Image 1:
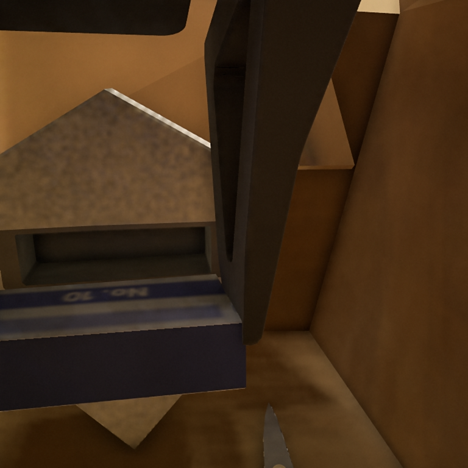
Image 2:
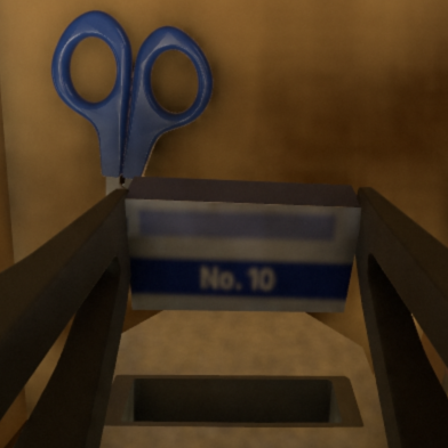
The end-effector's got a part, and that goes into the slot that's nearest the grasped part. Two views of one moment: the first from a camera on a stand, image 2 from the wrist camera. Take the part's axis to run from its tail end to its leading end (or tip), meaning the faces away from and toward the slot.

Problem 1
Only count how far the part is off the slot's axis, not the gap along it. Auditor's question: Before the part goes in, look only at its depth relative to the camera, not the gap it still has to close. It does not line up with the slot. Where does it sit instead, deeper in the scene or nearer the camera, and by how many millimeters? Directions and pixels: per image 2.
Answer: Deeper in the scene, 3 mm

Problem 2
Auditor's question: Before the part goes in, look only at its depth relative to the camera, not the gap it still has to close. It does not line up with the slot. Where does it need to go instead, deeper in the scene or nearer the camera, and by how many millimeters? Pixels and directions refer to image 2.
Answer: Nearer the camera, 3 mm

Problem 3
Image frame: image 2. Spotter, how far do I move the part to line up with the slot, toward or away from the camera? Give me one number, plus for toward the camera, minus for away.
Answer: +3 mm

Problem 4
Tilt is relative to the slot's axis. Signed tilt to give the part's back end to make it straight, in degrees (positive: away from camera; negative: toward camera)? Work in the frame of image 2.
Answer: +4°

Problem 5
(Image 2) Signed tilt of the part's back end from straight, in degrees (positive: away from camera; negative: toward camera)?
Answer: -4°
